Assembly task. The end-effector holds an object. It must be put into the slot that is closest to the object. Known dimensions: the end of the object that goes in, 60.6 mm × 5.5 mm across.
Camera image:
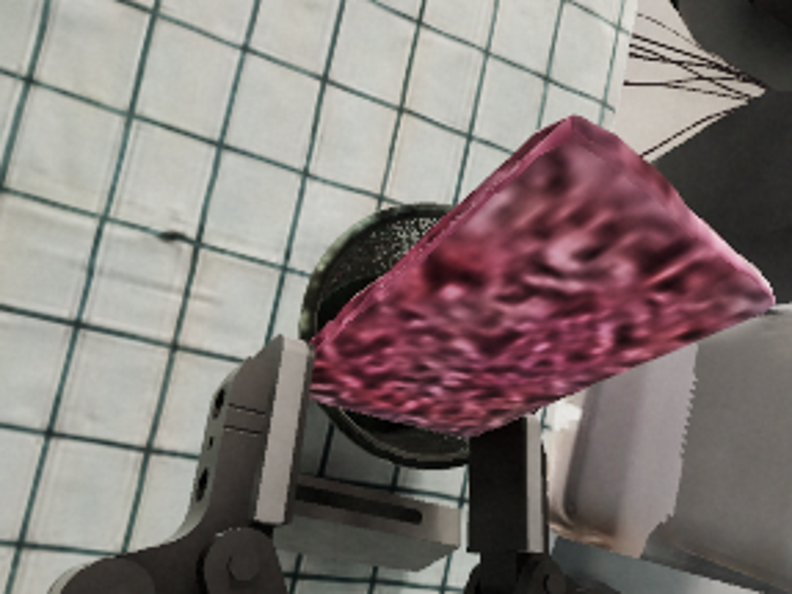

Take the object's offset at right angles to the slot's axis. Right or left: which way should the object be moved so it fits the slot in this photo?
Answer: right
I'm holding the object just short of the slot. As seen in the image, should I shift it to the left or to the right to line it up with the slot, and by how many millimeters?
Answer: To the right, 22.8 mm
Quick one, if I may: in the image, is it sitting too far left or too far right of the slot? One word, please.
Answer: left
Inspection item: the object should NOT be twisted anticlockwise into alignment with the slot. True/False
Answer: True
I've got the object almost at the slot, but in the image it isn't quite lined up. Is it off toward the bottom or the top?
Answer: bottom
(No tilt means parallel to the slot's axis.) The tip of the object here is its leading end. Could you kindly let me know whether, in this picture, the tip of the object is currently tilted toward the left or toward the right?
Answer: The tip is tilted toward the left.
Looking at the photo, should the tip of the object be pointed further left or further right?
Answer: It should be pointed further right.
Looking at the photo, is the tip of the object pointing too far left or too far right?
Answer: It's pointing too far left.
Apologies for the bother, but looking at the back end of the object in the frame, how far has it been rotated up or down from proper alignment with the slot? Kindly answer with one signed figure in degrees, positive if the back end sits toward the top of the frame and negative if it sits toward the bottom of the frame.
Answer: -7°
